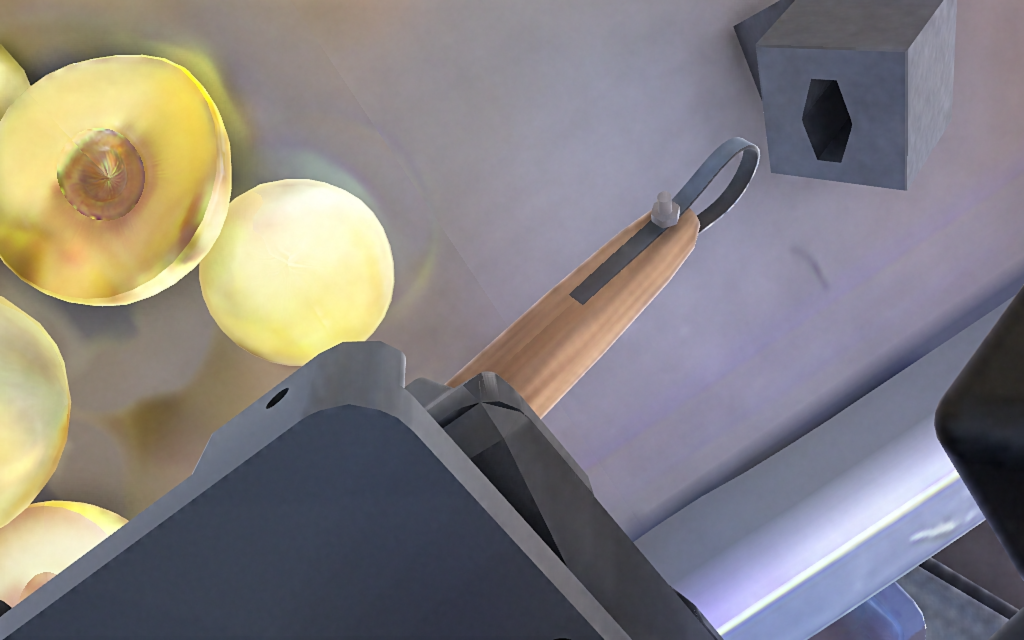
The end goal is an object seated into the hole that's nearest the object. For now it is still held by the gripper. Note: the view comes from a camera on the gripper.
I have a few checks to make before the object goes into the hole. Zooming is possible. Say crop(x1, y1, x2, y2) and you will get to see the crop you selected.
crop(440, 0, 950, 510)
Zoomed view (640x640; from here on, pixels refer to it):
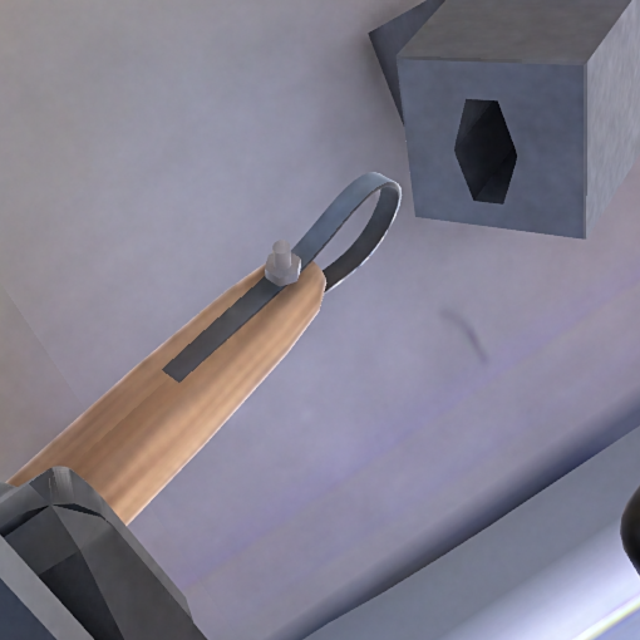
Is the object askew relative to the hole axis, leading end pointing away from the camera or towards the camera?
towards
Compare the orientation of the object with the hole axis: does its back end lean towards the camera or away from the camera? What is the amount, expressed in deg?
14 degrees away
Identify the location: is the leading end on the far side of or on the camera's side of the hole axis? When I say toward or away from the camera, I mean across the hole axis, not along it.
camera's side
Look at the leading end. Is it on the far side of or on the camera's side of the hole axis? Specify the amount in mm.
2.6 mm to the camera's side
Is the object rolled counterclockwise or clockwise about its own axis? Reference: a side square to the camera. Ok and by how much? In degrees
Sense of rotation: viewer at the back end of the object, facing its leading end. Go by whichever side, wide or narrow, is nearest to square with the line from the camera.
27 degrees counterclockwise
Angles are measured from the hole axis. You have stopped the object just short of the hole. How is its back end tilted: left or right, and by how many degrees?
Left, 7°
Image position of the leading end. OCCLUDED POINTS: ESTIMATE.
[392, 190]
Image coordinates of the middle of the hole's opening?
[485, 153]
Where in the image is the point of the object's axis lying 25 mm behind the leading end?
[303, 276]
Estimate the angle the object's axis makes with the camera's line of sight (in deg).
57
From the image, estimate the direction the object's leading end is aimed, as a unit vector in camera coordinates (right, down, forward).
[0.71, -0.67, 0.23]
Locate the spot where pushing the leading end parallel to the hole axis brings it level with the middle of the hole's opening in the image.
[452, 116]
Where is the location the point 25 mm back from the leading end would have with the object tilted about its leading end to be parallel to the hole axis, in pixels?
[327, 271]
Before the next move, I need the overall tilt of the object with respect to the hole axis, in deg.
15
